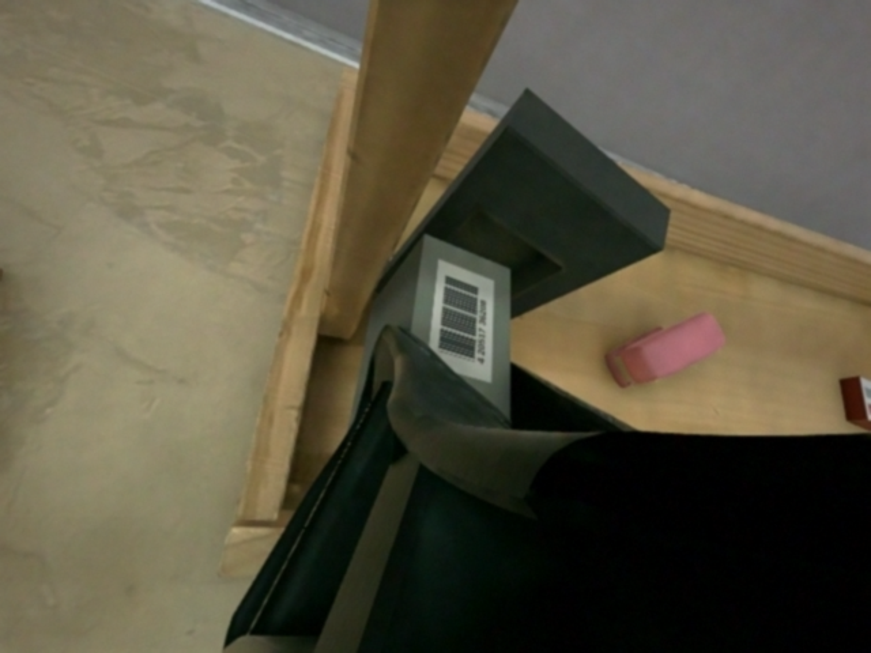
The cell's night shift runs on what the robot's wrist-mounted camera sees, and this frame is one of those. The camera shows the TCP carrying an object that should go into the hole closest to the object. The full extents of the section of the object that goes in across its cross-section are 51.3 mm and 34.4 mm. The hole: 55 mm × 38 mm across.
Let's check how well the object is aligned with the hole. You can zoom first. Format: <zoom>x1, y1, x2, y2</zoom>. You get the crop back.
<zoom>310, 50, 690, 430</zoom>
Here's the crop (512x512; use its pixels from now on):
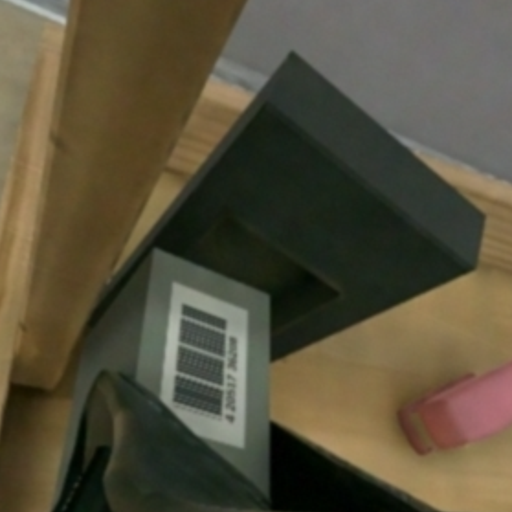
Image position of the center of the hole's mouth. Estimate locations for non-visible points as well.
[231, 294]
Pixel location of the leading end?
[168, 319]
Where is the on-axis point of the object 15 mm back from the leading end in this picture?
[164, 363]
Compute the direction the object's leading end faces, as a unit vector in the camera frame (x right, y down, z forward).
[0.09, -0.86, 0.50]
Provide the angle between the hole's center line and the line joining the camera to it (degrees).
55
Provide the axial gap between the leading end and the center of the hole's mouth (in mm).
16
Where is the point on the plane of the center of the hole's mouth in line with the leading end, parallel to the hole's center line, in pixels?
[189, 277]
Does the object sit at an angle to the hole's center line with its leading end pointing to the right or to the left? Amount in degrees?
16 deg left
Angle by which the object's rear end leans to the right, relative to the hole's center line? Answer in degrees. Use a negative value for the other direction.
+16
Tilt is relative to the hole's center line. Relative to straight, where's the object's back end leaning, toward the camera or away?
It's leaning toward the camera.
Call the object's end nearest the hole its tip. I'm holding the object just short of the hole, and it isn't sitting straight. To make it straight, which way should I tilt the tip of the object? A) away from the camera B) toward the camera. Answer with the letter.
B
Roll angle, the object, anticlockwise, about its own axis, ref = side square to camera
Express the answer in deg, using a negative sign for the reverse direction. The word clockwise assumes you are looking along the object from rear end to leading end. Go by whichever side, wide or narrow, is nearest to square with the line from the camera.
-24
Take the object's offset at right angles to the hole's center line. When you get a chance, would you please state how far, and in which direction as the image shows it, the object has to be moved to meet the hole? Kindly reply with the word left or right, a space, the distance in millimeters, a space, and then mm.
right 14 mm
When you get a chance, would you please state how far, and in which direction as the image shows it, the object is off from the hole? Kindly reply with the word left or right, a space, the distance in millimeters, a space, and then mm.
left 14 mm
